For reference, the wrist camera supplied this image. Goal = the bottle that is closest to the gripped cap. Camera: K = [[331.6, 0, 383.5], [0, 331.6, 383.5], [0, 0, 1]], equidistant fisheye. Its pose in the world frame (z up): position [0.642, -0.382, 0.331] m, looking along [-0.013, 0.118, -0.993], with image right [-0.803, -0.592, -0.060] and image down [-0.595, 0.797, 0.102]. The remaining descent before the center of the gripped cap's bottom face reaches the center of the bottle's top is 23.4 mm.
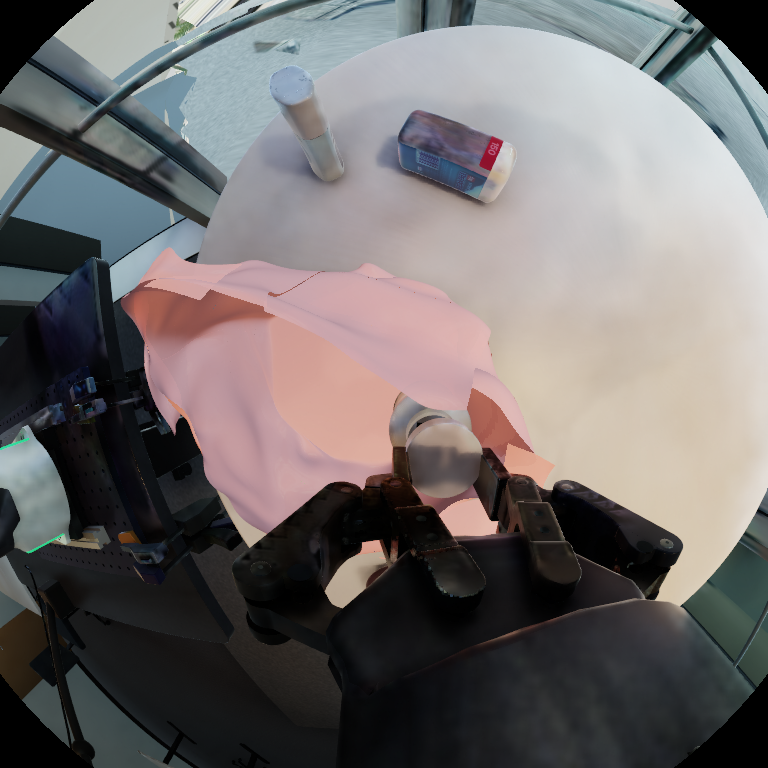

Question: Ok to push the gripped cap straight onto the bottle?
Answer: Yes. It's lined up and straight, so guide it straight on.
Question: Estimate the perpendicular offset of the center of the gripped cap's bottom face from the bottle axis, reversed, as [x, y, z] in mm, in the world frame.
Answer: [2.2, 0.6, 0.0]
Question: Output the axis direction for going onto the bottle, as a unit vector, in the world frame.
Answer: [0.00, 0.00, -1.00]
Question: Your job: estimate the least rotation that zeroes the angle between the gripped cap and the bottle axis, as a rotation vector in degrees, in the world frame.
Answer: [0, 1, 0]
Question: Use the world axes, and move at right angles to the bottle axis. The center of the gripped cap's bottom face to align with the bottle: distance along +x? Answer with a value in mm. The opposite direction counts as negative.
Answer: 2.2
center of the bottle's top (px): (433, 440)
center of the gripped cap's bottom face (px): (441, 454)
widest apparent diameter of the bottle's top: 52 px
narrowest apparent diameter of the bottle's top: 50 px
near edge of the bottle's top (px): (425, 416)
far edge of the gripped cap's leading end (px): (451, 486)
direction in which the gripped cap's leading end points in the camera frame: [0.05, -0.11, 0.99]
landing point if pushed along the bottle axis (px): (437, 442)
